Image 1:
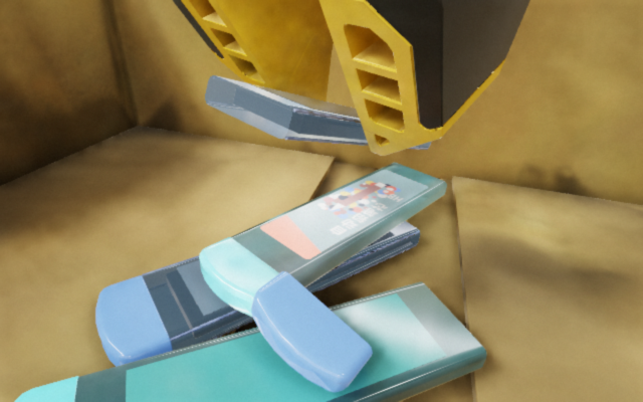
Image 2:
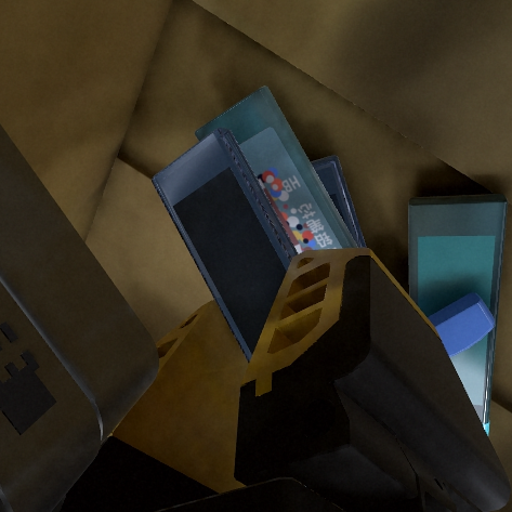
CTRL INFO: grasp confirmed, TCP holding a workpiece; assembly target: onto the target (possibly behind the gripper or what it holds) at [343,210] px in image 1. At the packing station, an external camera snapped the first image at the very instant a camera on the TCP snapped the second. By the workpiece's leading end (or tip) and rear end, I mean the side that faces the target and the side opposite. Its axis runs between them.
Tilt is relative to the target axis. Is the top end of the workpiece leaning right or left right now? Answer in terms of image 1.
Right
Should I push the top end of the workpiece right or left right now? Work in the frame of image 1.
Left
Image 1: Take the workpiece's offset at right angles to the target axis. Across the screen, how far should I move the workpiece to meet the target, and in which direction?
2.8 mm to the right
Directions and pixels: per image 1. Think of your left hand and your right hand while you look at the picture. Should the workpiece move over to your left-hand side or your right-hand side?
It should move over to the right-hand side.
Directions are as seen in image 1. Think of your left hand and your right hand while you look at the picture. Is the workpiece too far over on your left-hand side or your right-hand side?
It's too far over on the left-hand side.
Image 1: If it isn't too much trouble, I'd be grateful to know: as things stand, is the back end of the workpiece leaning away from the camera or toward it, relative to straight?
Away
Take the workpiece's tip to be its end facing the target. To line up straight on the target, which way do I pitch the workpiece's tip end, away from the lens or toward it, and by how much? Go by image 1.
Away from the lens, 12°
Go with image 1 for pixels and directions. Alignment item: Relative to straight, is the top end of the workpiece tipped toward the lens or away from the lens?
The top end is tipped 12° away from the lens.
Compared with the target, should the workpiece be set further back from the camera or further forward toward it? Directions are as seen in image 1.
Further forward
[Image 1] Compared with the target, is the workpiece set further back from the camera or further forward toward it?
Further back
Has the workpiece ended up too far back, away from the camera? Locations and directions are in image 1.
Yes
